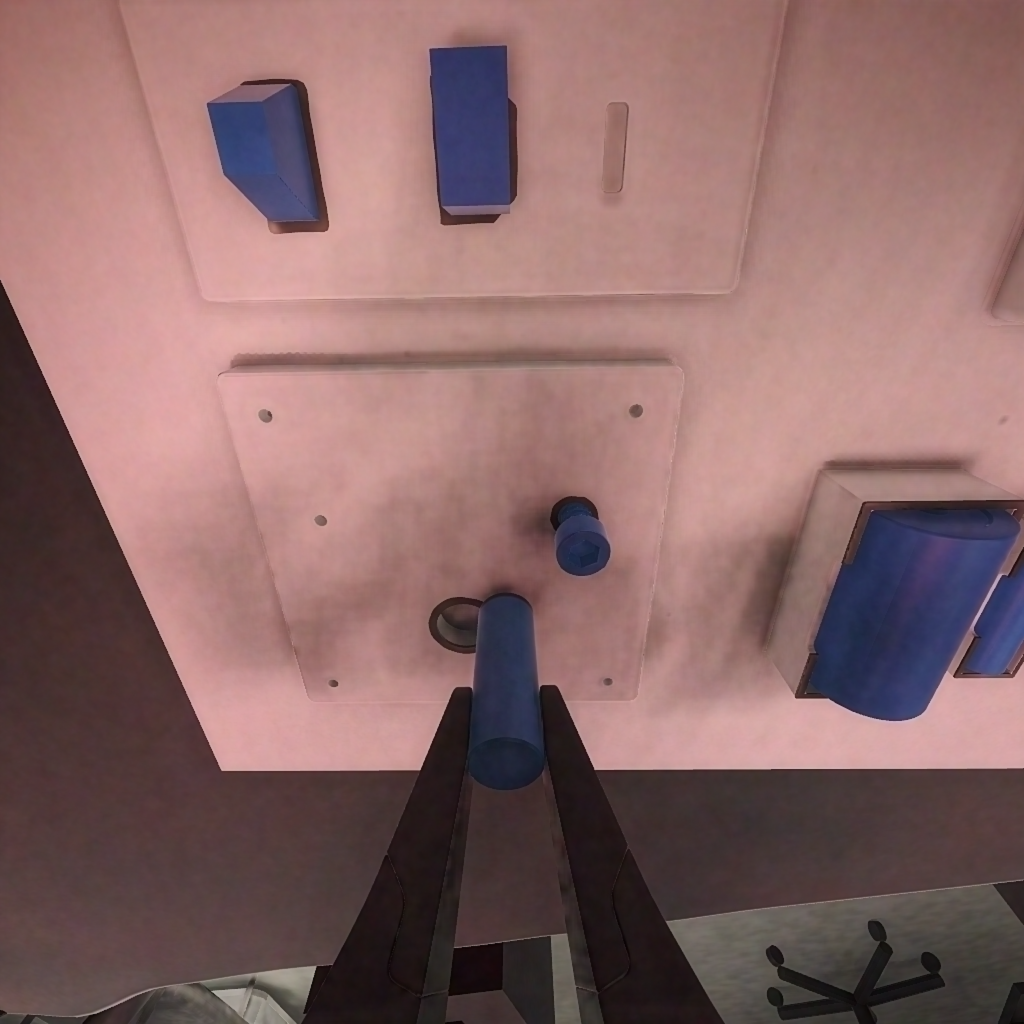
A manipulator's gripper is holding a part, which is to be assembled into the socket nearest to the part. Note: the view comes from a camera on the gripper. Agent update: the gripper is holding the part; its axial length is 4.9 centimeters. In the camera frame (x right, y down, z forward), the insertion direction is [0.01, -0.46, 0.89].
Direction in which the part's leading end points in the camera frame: [-0.01, -0.44, 0.90]
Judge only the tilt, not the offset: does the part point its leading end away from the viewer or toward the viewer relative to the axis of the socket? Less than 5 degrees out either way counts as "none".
none
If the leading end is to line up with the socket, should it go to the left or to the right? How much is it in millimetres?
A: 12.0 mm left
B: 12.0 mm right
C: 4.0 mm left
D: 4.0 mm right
A
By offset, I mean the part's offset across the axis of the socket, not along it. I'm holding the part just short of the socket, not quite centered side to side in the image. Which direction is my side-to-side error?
Rightward.
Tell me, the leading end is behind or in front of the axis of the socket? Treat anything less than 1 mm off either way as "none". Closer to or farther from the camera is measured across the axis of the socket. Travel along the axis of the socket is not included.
In front
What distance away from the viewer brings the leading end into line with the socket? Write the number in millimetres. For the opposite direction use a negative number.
8.1
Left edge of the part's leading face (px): [478, 611]
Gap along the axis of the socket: 2.5 mm
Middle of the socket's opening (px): [464, 626]
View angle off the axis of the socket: 41.0 degrees
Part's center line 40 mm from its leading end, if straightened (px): [502, 730]
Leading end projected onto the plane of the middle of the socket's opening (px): [506, 608]
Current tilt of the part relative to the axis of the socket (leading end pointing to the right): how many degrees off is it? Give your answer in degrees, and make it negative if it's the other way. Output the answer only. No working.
-0.7
